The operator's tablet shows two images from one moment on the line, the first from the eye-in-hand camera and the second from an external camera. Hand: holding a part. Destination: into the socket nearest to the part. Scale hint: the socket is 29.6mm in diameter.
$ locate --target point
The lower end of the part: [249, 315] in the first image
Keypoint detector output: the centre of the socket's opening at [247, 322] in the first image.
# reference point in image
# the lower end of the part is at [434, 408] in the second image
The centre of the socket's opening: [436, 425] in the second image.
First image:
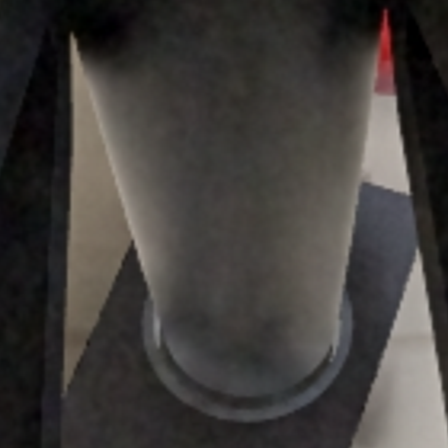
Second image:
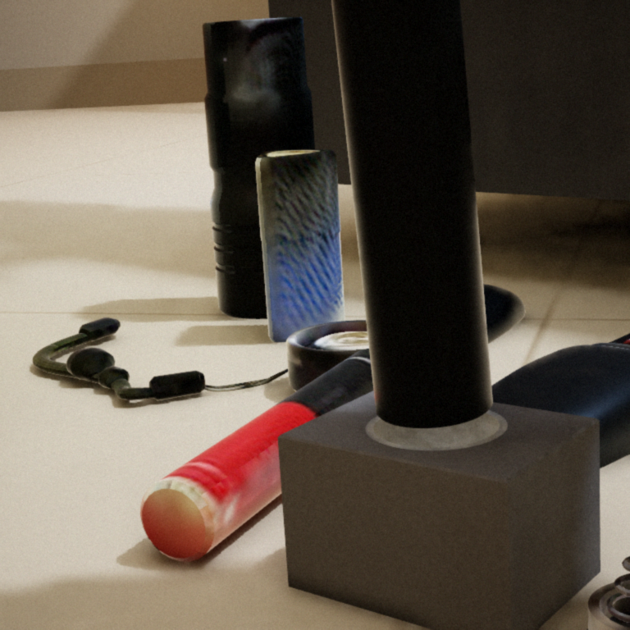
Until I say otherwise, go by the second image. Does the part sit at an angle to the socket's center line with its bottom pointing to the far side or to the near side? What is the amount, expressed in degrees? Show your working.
If it were straight, the part would be seen about 72° from end-on
It's seen about 70° from end-on
Its tail end leans 72 - 70 = 2° to the near side, so its bottom points to the far side
Answer: 2° to the far side
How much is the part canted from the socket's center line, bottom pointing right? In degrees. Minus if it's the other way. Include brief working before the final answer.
Bottom at [434, 408]
50 mm back along its center line: [414, 199]
If it were straight, that would be at [425, 197]
The difference has a component of 11.5 px left
At about 4.44 px/mm, that's 11.5 / 4.44 = 2.6 mm
Its tail end leans asin(2.6 / 50) = 3° that way, so its bottom points right
Answer: 3
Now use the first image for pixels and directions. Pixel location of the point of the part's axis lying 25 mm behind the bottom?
[246, 272]
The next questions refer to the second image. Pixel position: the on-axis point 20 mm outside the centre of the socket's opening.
[432, 344]
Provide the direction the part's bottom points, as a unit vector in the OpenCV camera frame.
[0.12, 0.96, 0.25]
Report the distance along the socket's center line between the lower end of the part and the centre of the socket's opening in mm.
4.4 mm
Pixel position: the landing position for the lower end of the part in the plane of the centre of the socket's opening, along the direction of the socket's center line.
[435, 425]
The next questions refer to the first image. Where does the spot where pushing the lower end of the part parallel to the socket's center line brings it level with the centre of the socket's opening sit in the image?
[248, 321]
